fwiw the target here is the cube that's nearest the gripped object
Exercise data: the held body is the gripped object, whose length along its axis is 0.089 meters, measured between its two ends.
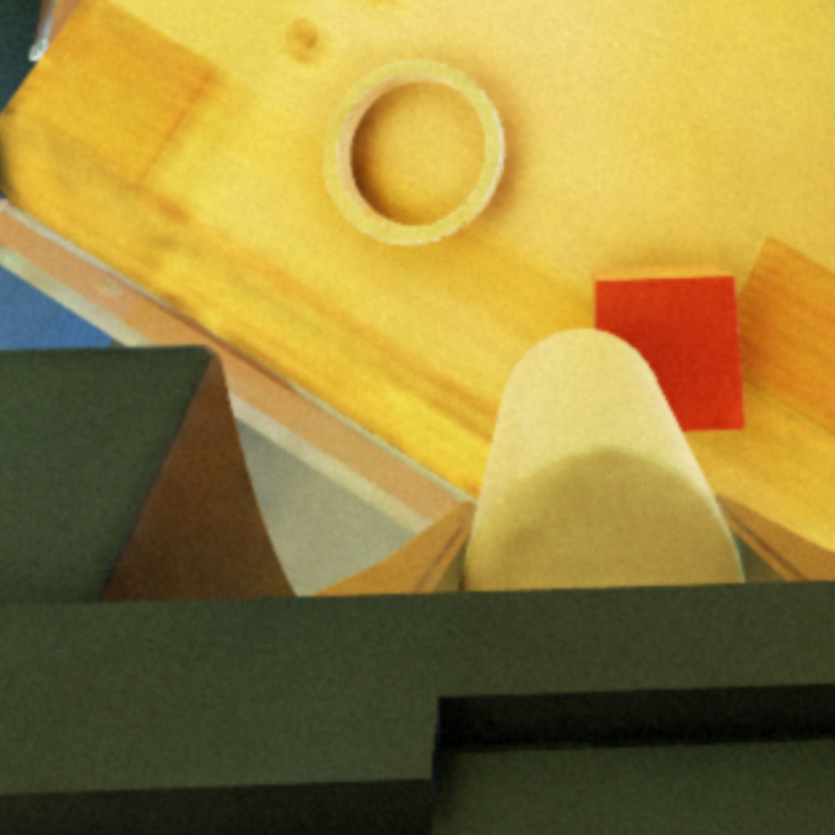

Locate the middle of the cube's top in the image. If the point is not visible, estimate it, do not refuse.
(668, 354)

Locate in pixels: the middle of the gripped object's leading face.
(581, 417)

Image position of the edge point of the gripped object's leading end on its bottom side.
(581, 511)

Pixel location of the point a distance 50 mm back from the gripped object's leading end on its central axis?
(590, 498)

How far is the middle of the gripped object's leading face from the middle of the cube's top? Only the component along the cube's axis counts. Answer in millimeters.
Unclear when looking along the axis: probably 8 to 33 mm. A look from the side would help.

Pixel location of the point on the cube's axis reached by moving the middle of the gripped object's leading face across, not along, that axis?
(681, 373)

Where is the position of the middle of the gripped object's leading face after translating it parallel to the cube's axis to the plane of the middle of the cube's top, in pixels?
(579, 392)

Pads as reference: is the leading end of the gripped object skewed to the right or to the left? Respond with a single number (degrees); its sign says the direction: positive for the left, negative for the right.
0

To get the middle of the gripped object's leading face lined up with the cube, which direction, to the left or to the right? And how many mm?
Right, 17.7 mm

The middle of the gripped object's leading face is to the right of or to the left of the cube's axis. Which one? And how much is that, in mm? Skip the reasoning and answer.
Left, 17.7 mm

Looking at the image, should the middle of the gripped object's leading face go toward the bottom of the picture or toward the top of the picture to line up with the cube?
Up

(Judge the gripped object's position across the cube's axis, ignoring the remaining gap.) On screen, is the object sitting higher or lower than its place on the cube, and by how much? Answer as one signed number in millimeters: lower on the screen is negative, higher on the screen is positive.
-6.8 mm

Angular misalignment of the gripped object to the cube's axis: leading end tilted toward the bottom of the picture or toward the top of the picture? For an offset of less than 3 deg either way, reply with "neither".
neither

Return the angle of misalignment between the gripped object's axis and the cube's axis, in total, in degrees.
1 deg
